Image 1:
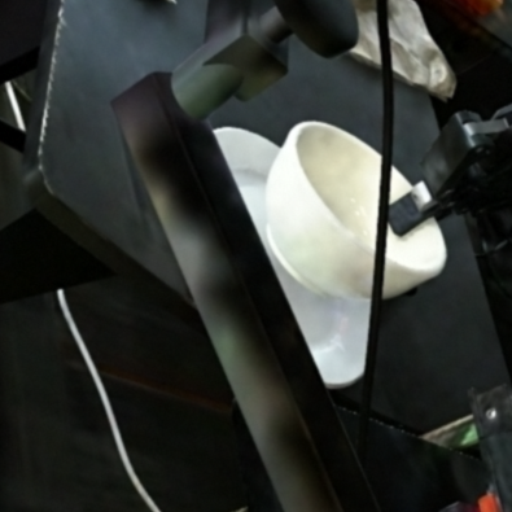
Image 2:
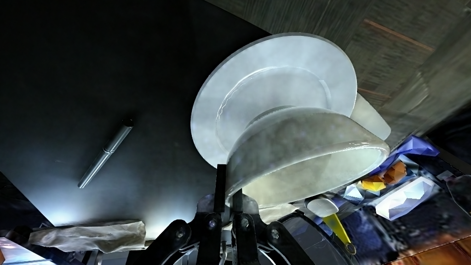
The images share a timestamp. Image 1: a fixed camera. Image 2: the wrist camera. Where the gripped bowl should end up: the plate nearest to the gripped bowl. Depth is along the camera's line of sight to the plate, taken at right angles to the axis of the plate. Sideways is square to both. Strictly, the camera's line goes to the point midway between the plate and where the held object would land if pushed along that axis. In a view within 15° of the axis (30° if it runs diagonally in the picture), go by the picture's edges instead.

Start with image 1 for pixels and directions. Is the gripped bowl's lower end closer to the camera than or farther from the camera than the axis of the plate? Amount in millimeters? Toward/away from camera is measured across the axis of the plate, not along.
Farther, 2 mm
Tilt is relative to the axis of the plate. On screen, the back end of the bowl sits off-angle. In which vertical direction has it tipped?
Up
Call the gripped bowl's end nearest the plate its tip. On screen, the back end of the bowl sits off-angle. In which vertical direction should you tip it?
Down
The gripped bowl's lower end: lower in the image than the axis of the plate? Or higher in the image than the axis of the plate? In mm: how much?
Lower, 9 mm
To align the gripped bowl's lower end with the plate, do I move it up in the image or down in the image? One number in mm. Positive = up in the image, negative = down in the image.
9
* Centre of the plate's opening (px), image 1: (288, 253)
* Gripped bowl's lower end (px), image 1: (308, 258)
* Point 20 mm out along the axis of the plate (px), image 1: (311, 240)
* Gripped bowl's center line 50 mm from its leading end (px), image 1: (357, 208)
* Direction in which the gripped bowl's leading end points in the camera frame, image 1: [-0.60, 0.64, 0.47]
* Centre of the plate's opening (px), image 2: (274, 129)
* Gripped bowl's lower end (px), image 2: (274, 129)
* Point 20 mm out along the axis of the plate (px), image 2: (281, 140)
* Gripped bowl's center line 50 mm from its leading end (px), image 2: (293, 173)
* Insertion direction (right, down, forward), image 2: [-0.15, -0.63, 0.76]
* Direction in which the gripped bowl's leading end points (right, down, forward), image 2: [-0.19, -0.79, 0.58]
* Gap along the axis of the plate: 10 mm
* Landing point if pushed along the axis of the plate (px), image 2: (271, 124)
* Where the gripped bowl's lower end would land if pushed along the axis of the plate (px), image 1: (296, 264)
